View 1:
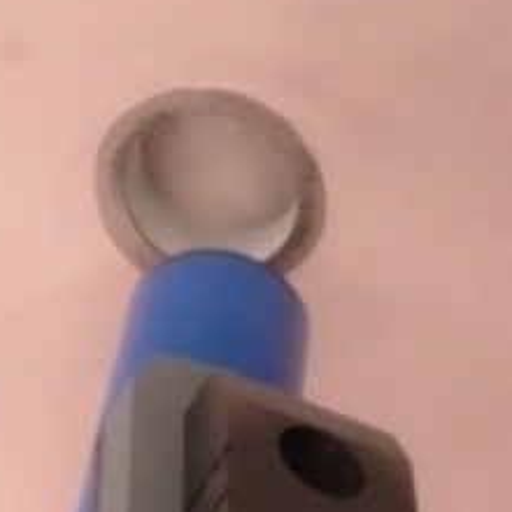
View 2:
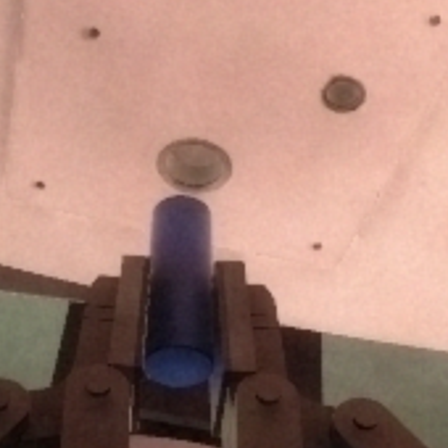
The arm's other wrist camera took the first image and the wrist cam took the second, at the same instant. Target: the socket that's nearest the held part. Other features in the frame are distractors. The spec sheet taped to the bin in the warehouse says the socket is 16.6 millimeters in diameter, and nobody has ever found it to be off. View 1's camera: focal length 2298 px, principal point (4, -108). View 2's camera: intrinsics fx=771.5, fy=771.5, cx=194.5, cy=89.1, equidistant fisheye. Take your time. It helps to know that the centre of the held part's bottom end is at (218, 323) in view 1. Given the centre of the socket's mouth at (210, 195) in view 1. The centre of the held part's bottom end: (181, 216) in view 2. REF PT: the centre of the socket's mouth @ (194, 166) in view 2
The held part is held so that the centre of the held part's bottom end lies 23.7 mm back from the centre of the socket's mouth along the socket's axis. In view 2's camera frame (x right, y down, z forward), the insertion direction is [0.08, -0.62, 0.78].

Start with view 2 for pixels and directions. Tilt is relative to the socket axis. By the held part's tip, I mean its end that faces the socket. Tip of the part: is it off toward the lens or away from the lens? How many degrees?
Away from the lens, 5°
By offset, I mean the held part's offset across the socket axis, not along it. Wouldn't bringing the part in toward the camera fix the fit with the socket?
No
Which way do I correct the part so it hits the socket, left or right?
right
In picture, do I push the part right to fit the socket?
Yes
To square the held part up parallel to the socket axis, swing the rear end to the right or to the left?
left
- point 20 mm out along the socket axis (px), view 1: (173, 295)
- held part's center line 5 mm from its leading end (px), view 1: (211, 358)
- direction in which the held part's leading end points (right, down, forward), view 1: [0.19, -0.42, 0.89]
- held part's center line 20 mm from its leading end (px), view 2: (180, 271)
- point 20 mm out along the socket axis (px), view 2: (188, 217)
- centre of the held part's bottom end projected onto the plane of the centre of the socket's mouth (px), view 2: (189, 155)
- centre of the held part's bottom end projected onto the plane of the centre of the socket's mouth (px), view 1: (256, 201)
